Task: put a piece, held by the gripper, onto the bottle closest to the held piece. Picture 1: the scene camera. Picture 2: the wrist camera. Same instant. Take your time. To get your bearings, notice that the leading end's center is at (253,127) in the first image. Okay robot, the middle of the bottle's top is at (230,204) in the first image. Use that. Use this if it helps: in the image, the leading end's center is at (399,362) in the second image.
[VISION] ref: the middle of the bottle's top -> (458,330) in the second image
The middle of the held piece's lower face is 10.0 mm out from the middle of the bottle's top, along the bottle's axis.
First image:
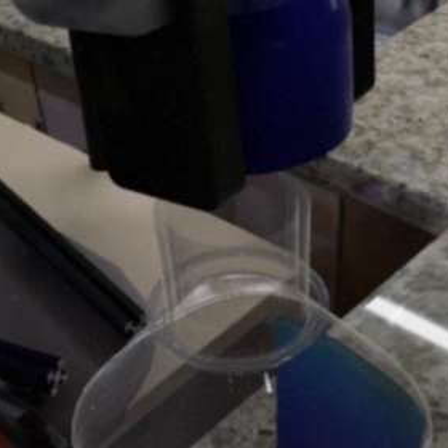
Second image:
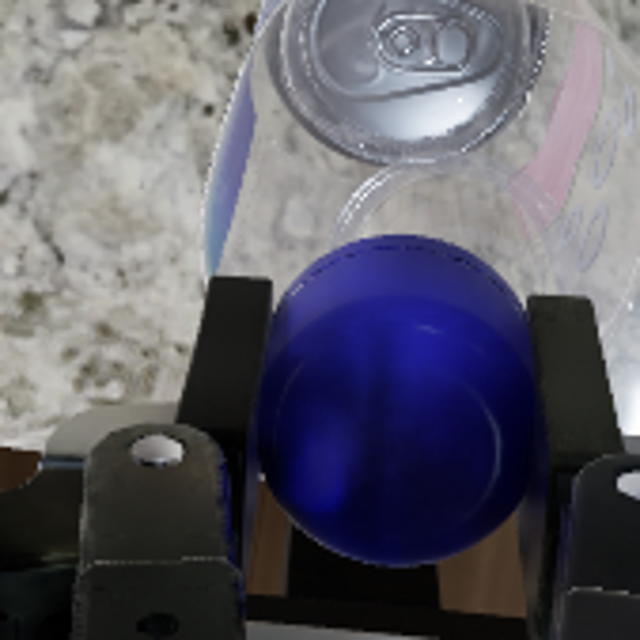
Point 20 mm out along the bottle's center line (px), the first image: (224,86)
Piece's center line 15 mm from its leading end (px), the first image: (246,30)
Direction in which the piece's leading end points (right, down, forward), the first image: [0.12, 0.73, 0.67]
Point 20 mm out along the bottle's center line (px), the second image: (468,397)
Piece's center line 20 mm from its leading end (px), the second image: (398,449)
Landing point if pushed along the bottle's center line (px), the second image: (397,330)
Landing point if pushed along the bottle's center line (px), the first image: (254,182)
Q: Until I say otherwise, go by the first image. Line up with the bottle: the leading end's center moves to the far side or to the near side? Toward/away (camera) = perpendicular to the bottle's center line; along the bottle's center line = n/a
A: Near side
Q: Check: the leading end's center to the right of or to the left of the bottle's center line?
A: Right
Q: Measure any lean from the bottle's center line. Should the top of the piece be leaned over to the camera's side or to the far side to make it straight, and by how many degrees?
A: To the camera's side, 3 degrees.
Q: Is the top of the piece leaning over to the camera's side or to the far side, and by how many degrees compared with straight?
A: To the far side, 3 degrees.
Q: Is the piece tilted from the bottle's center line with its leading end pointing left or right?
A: Right
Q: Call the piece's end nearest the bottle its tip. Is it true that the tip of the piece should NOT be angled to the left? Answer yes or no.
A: no
